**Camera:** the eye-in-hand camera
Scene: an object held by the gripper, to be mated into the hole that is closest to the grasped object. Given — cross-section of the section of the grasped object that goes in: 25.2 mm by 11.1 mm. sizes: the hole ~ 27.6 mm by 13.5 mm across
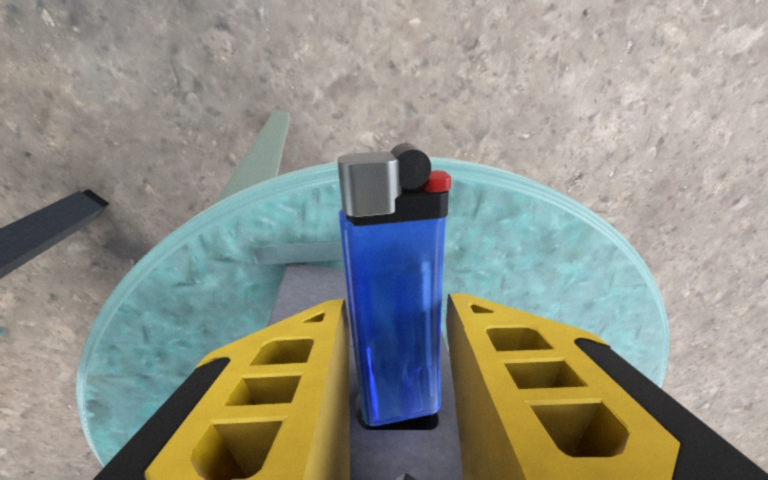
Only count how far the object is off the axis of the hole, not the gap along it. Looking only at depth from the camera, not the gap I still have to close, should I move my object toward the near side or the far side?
Toward the far side.
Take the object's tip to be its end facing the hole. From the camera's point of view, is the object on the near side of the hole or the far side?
The near side.
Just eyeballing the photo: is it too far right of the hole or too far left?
It's too far right.
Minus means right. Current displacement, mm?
-1 mm
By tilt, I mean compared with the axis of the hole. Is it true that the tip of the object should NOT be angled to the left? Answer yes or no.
no
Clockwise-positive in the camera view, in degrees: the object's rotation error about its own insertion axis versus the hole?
-3°
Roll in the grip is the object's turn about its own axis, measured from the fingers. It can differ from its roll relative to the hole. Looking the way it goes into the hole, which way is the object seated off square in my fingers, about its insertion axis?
Counterclockwise
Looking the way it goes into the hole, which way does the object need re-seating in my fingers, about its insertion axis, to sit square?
Clockwise
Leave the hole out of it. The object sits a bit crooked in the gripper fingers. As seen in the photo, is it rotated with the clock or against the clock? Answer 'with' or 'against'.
against
